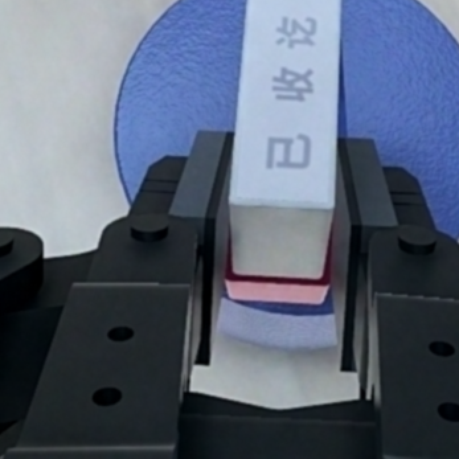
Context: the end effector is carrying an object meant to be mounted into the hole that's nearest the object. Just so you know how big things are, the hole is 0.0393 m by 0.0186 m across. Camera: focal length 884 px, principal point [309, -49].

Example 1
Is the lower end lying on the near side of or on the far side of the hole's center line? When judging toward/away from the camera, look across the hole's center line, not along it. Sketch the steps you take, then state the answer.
Lower end at [282, 198], hole at [304, 115]
Gap along the axis ≈ 10.4 mm
Pushed straight in, it lands at [279, 213]
Its miss has a component of 100.5 px to the near side
Scale that way ≈ 4.52 px/mm
Offset = 100.5 / 4.52 = 22.2 mm
Final answer: near side
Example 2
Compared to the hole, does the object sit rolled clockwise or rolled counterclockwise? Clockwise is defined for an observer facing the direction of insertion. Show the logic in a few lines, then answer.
Across its lower end, its midline runs from [237, 195] to [327, 200]
Matched to the hole, that would run from [237, 199] to [327, 196]
So it's rolled about 5° clockwise
Final answer: clockwise
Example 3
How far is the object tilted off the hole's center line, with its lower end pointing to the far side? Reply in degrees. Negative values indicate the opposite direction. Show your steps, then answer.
If it were straight, the object would be seen about 18° from end-on
It's seen about 13° from end-on
Its tail end leans 18 - 13 = 5° to the near side, so its lower end points to the far side
Final answer: 5
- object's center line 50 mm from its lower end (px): [287, 116]
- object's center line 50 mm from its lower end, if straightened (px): [298, 93]
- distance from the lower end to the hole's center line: 22.3 mm
